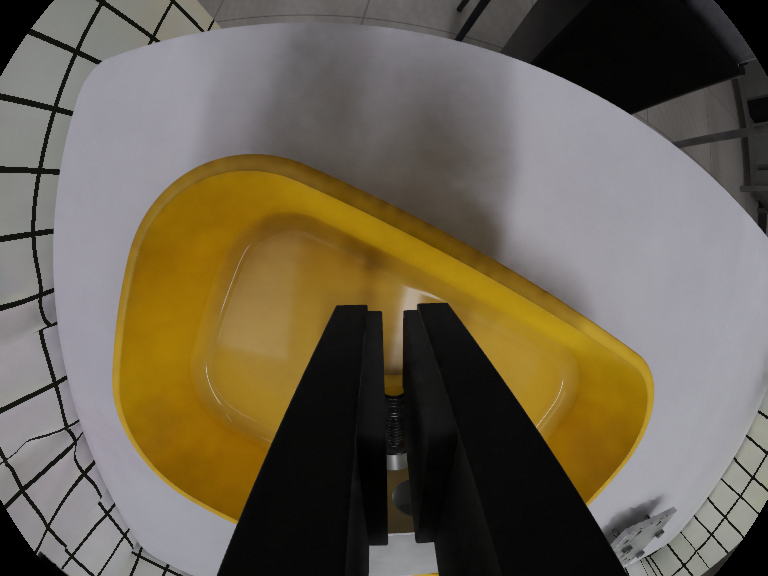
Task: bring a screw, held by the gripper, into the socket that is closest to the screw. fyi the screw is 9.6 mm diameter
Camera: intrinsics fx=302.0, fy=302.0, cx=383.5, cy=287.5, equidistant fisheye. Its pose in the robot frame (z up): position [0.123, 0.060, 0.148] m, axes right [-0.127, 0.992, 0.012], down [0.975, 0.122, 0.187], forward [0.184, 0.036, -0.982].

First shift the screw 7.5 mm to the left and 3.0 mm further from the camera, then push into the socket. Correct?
Not yet. That move goes the wrong way. Move the screw 7.5 mm to the right and 3.0 mm further from the camera. Then slide it straight in.

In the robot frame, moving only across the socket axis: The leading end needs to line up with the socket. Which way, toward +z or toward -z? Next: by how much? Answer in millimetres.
-z, 2.1 mm

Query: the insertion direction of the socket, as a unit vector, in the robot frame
[0.99, 0.12, 0.00]

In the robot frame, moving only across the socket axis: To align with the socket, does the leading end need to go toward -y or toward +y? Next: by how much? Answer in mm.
+y, 7.7 mm

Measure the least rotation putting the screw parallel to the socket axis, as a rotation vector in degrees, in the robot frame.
[0, 0, -1]
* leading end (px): (394, 459)
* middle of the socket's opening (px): (418, 496)
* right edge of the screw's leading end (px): (413, 459)
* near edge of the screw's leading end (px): (392, 471)
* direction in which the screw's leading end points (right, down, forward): [0.02, 0.98, 0.18]
